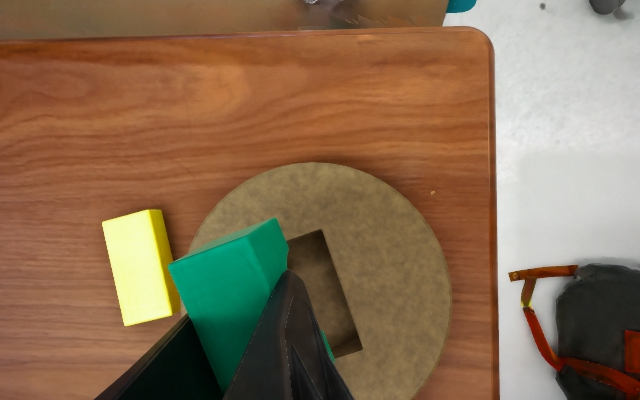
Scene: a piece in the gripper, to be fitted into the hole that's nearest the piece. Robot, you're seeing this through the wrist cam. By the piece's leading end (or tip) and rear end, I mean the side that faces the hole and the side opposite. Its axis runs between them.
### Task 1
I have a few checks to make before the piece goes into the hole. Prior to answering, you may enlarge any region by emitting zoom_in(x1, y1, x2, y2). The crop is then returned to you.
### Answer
zoom_in(130, 50, 480, 400)
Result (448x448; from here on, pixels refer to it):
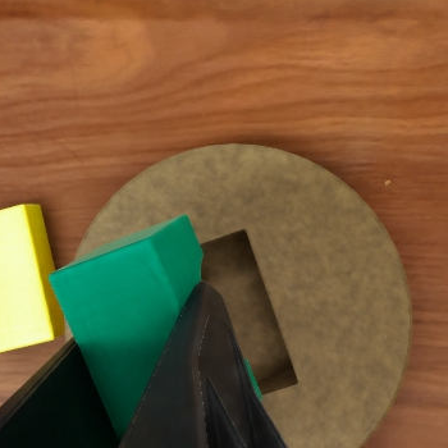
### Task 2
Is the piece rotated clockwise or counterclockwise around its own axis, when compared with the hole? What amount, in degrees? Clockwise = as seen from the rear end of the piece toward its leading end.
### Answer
Counterclockwise, 1°
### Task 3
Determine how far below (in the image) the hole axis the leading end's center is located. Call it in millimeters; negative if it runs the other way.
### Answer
-8
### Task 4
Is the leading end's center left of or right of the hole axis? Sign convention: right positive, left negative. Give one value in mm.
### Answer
-11
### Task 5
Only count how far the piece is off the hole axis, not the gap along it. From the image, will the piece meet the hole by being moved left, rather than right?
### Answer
No
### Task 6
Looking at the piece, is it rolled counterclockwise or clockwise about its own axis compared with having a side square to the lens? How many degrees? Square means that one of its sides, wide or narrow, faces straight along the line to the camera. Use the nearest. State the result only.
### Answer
Clockwise, 33°
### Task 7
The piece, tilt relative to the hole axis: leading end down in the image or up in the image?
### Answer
Up
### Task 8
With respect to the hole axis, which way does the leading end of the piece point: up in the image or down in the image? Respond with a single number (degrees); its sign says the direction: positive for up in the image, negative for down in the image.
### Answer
11
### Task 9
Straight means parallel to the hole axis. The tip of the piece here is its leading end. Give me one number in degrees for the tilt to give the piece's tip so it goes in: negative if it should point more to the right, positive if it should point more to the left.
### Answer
+6°
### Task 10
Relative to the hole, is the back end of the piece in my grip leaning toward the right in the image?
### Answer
No
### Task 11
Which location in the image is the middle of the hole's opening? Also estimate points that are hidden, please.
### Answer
(233, 318)
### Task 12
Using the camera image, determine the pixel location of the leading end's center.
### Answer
(182, 320)
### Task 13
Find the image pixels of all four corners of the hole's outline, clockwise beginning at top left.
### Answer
(170, 254), (245, 228), (298, 383), (221, 408)
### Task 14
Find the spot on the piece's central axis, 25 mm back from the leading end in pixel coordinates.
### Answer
(152, 362)
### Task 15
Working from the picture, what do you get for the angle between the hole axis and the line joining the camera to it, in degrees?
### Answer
14°
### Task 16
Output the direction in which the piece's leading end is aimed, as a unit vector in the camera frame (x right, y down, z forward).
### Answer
[0.18, -0.15, 0.97]
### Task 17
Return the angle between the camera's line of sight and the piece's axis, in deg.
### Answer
30°
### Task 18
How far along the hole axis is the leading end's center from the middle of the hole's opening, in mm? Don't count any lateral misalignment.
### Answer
Unclear from nearly end-on: roughly 35 to 55 mm. A side view would help.
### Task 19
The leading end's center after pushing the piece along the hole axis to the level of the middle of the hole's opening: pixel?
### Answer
(204, 295)
